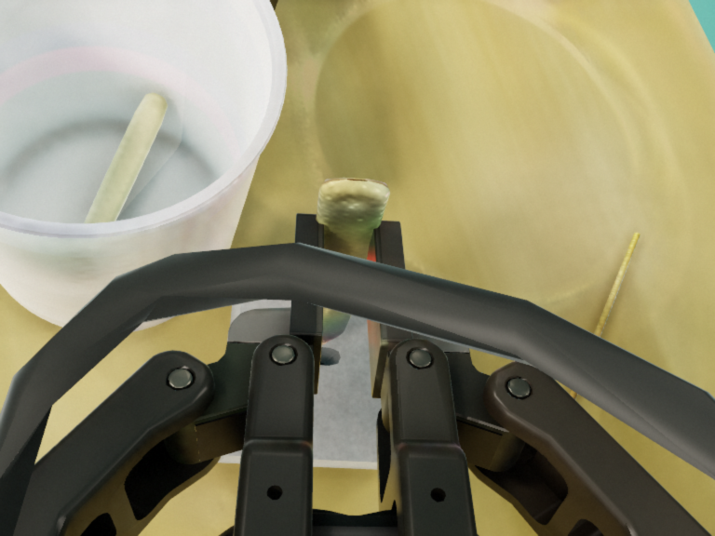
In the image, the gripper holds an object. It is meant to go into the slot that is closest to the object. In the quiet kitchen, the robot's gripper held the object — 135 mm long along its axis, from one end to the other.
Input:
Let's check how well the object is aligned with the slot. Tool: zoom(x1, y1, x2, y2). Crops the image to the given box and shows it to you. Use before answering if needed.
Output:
zoom(280, 290, 390, 400)
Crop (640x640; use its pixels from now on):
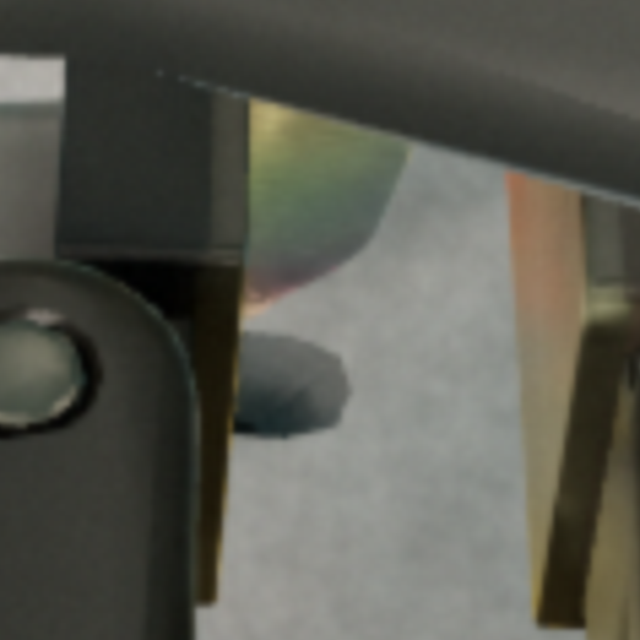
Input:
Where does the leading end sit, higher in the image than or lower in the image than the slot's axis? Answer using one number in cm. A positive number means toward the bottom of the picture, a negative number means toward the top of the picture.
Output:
-0.35
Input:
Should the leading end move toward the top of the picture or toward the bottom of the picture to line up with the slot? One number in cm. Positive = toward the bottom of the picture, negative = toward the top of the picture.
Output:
0.35
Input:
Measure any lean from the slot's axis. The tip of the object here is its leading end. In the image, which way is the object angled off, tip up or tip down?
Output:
Tip down
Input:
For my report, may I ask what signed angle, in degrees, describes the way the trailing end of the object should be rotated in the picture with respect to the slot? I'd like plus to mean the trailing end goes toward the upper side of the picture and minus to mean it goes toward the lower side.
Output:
-2.5°
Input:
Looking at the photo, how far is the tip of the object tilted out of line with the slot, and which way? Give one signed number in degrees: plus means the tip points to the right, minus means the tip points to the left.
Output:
8.9°
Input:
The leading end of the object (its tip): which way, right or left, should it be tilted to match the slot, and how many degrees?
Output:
Left, 8.9°
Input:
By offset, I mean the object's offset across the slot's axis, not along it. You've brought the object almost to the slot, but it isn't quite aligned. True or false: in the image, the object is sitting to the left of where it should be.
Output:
False
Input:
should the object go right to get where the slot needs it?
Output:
no
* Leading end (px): (244, 317)
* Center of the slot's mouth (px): (220, 381)
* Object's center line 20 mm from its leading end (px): (263, 235)
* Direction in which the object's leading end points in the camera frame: [-0.11, 0.36, 0.93]
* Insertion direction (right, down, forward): [-0.26, 0.31, 0.92]
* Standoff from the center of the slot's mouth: 0.45 cm
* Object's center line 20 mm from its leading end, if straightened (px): (312, 250)
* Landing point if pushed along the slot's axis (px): (230, 331)
